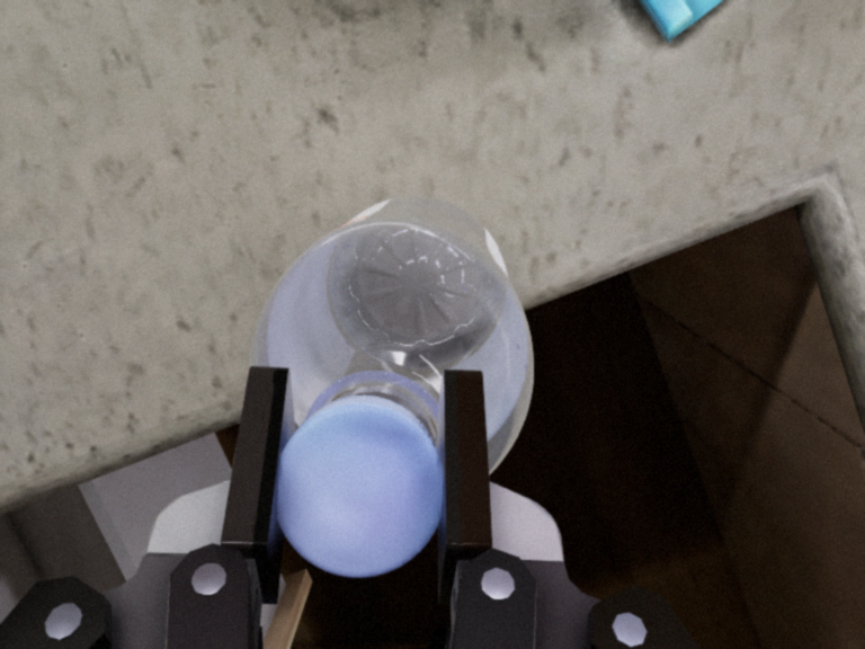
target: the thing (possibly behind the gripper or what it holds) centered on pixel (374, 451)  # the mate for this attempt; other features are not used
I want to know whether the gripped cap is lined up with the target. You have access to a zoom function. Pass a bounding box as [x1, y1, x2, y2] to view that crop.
[230, 320, 520, 610]
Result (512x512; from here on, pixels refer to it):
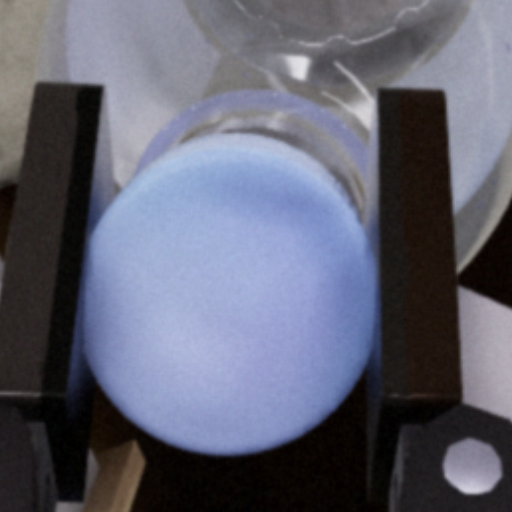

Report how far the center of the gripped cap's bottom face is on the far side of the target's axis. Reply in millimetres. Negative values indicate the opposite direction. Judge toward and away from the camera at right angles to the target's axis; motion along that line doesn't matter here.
+3

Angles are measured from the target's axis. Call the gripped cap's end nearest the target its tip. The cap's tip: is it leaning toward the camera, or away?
away

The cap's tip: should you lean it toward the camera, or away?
toward

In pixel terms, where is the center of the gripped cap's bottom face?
(233, 272)

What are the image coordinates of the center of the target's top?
(254, 233)

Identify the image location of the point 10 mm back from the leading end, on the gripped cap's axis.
(230, 287)

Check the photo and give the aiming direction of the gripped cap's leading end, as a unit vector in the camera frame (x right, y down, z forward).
[-0.06, 0.04, 1.00]

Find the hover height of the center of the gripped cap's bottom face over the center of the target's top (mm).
6 mm

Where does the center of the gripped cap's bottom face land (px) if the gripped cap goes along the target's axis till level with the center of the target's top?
(238, 252)

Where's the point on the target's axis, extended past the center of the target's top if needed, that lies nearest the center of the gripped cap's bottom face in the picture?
(249, 252)
